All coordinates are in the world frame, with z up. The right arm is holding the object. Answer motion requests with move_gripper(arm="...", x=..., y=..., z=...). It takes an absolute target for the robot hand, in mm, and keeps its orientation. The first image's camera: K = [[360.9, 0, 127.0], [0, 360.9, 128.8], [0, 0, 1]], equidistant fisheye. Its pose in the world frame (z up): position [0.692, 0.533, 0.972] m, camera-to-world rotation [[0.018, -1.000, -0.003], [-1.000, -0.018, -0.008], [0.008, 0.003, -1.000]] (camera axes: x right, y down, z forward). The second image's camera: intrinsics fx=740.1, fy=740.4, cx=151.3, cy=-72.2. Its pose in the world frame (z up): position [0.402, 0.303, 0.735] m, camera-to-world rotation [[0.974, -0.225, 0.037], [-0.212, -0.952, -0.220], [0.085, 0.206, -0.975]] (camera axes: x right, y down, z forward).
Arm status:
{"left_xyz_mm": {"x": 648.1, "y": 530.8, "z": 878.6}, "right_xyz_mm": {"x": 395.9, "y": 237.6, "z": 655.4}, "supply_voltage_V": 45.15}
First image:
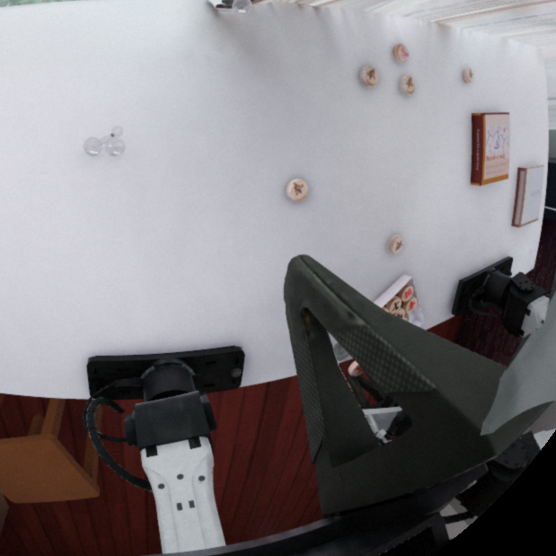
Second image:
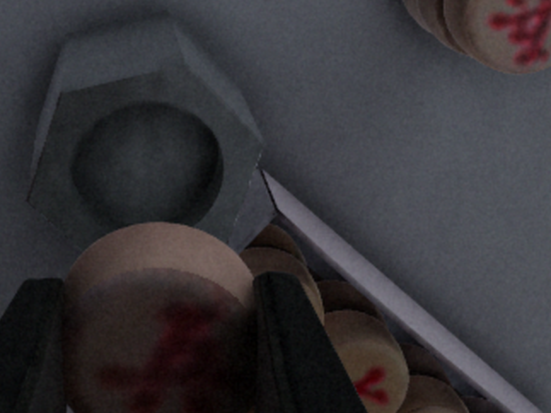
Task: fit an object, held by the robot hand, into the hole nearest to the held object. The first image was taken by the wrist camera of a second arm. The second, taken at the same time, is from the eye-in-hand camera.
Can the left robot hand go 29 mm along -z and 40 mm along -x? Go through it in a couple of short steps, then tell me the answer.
Now at {"x": 648.1, "y": 530.8, "z": 878.6}
Move by {"x": -40.0, "y": 0.0, "z": -29.0}
x: 648.1 - 40.0 = 608.1
y: 530.8 + 0.0 = 530.8
z: 878.6 - 29.0 = 849.6
Final answer: move_gripper(arm="left", x=608.1, y=530.8, z=849.6)
